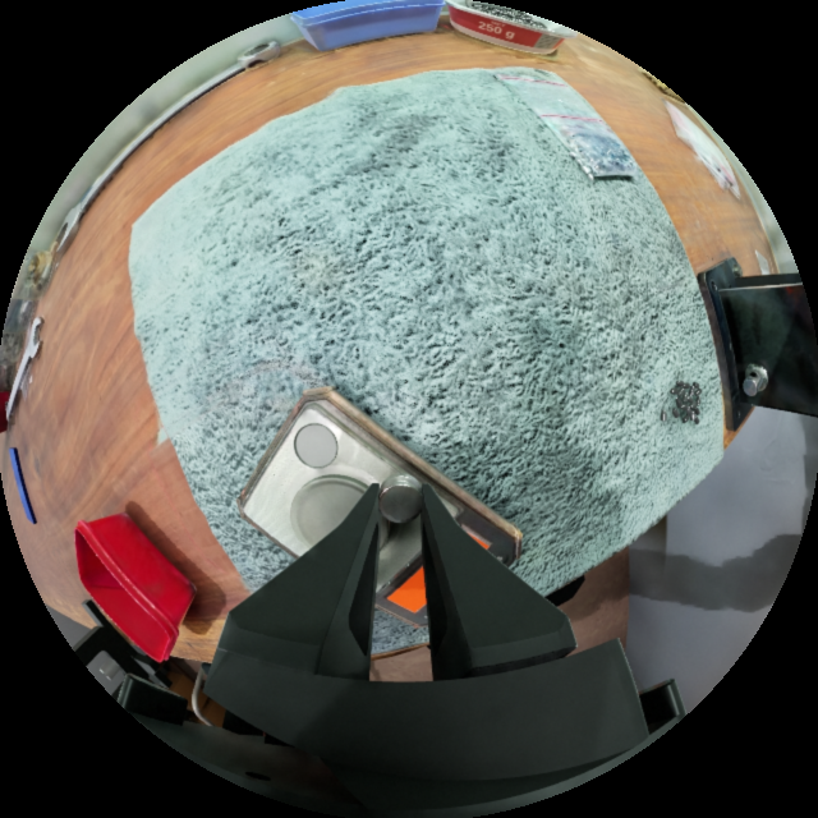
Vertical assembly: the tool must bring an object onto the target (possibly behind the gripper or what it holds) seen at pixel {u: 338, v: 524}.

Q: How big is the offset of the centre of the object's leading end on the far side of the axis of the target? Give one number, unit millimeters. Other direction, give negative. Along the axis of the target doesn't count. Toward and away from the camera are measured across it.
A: -25.5
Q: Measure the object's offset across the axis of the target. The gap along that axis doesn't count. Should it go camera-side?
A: No.
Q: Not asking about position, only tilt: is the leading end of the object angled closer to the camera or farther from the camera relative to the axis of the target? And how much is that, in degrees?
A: Closer, 3°
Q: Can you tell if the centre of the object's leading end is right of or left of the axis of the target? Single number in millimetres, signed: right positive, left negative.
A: 21.8
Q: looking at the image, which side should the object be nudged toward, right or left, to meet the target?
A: left
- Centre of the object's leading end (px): (400, 491)
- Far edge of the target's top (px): (329, 562)
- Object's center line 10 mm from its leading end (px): (400, 503)
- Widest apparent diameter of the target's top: 102 px
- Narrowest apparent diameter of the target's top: 83 px
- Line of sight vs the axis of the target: 33°
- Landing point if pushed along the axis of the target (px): (401, 488)
